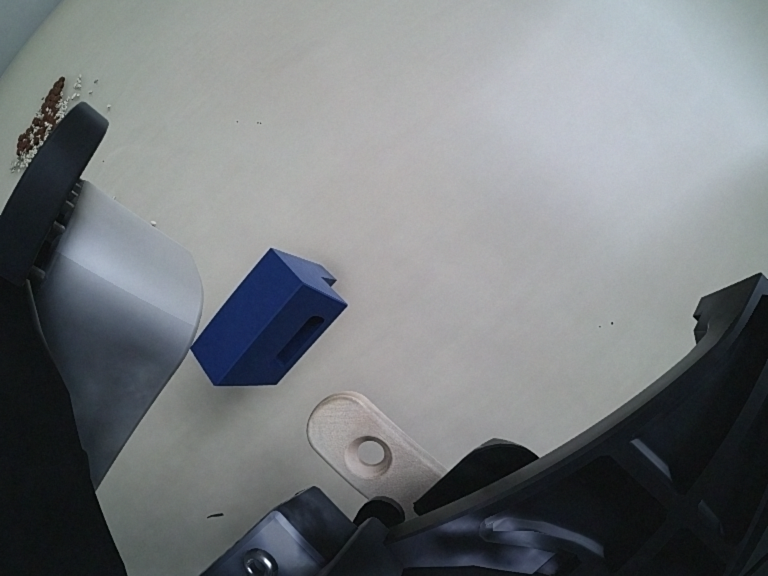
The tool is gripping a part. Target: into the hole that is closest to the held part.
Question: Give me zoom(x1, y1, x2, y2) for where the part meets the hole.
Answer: zoom(170, 276, 470, 576)
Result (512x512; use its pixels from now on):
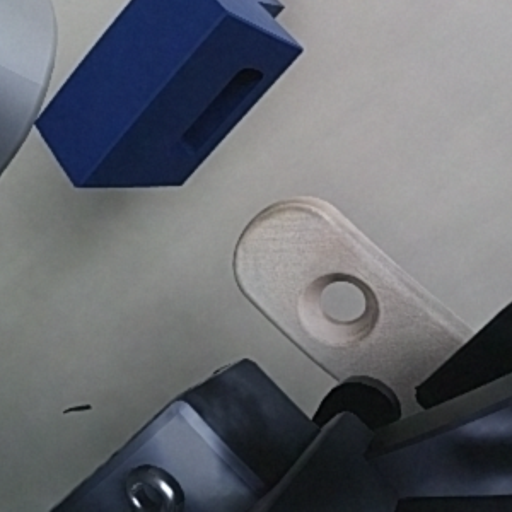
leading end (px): (254, 217)
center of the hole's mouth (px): (215, 114)
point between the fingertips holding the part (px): (507, 404)
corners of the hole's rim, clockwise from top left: (244, 65), (267, 73), (191, 158), (163, 157)
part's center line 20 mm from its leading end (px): (330, 290)
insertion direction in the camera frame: [-0.69, -0.64, 0.34]
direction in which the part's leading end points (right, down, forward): [-0.72, -0.67, 0.17]
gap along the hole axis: 20.9 mm
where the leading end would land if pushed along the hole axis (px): (188, 139)
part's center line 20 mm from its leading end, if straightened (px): (325, 294)
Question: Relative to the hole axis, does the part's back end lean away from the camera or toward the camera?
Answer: away
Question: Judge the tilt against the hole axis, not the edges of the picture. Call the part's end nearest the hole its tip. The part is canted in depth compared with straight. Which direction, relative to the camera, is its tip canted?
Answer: Toward the camera
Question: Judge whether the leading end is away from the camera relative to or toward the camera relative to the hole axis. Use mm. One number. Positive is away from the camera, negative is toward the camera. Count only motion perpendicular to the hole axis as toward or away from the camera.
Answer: 0.8
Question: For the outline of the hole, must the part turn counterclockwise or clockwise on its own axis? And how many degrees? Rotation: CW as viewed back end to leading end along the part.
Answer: 1° counterclockwise
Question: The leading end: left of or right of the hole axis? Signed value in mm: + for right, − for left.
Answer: -7.5
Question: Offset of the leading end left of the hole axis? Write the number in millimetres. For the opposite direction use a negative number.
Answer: 7.5
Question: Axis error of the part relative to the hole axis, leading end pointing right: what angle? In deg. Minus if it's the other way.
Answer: -3
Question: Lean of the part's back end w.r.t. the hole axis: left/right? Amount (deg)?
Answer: 3° right
